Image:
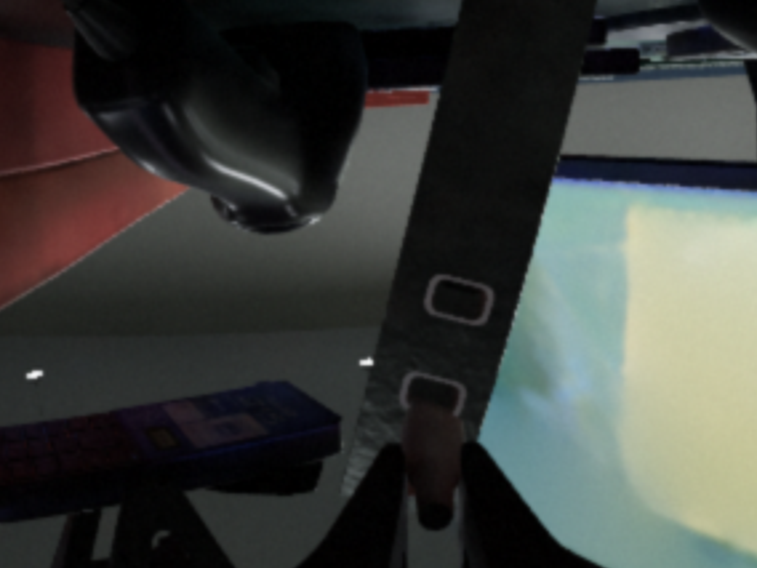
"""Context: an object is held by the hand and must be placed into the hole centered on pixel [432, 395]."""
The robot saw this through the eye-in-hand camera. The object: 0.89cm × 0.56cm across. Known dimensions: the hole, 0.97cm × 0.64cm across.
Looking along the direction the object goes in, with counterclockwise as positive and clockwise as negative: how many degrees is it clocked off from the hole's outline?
-9°
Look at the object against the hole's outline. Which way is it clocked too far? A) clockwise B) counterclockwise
A
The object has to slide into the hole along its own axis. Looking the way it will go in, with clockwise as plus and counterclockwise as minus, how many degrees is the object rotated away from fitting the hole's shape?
+9°
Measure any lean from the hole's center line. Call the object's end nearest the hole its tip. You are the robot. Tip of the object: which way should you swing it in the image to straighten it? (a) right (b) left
a
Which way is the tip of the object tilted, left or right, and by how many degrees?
Left, 5 degrees
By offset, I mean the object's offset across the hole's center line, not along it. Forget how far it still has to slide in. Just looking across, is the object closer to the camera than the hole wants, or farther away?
closer
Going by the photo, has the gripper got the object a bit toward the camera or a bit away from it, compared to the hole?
A bit toward the camera, 7.7 mm.
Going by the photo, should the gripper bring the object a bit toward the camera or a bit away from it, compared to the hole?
A bit away from the camera, 7.7 mm.
